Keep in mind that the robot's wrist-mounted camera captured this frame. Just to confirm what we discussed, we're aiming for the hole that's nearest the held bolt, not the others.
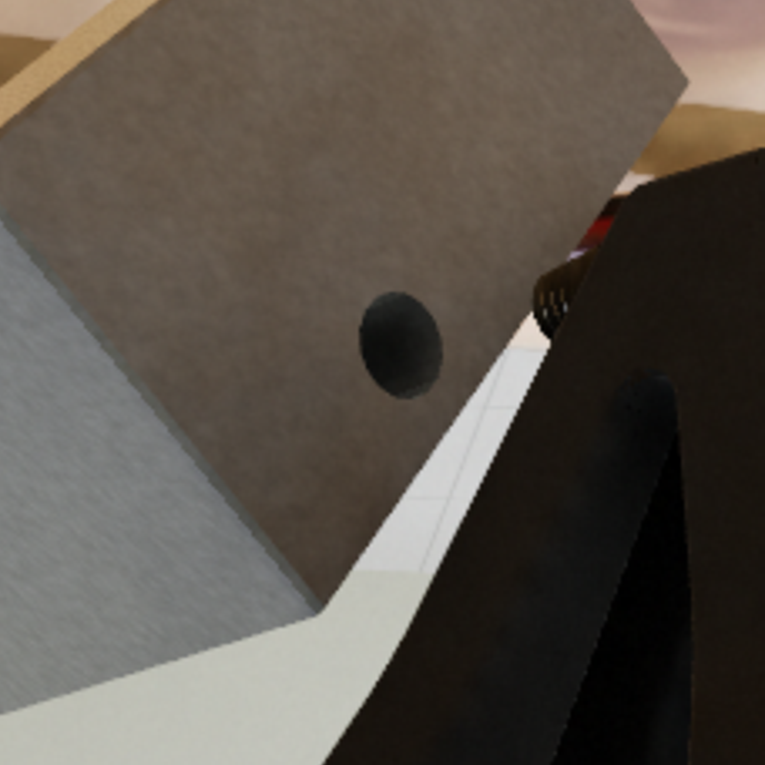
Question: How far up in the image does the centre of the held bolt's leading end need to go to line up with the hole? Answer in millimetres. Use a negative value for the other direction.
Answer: 2
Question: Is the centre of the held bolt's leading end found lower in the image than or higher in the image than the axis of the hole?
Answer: lower
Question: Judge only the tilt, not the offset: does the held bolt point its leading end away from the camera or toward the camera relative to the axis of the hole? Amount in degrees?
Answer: toward, 1.6°
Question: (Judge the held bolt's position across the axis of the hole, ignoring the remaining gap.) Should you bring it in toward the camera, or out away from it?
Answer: In toward the camera
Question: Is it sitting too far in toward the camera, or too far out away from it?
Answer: Too far out away from it
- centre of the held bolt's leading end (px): (557, 312)
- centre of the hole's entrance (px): (401, 344)
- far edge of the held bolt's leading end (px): (582, 302)
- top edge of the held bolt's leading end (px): (541, 275)
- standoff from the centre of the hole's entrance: 12 mm
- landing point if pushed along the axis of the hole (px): (452, 355)
